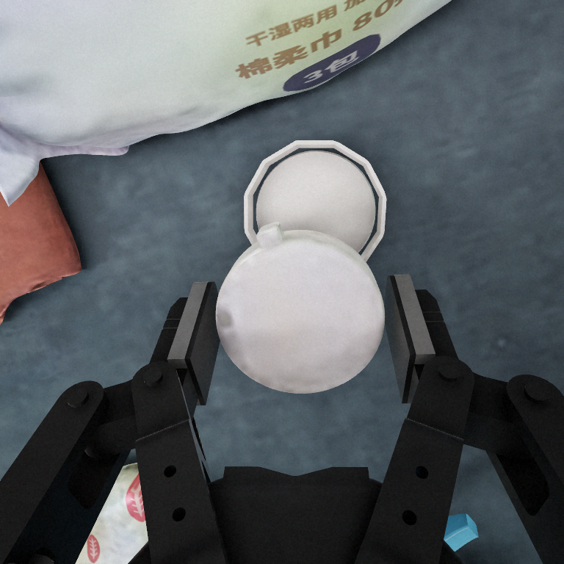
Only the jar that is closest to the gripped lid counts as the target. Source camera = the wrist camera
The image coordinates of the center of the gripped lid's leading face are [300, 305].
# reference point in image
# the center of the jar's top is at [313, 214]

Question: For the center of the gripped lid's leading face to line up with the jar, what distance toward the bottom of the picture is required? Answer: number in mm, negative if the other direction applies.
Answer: -30.1
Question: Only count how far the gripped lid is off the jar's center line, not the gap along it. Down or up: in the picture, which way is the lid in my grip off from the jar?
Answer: down
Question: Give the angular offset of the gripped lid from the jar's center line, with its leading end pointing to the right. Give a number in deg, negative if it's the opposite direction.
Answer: -2
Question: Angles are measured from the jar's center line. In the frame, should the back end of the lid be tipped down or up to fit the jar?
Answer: up
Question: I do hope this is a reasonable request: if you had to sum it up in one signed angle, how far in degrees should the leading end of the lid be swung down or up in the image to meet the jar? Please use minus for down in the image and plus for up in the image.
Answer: -8°
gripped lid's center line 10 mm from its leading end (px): [299, 318]
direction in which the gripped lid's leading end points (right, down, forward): [0.07, -0.35, 0.94]
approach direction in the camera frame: [0.11, -0.20, 0.97]
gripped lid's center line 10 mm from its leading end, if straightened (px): [298, 314]
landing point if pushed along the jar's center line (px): [302, 296]
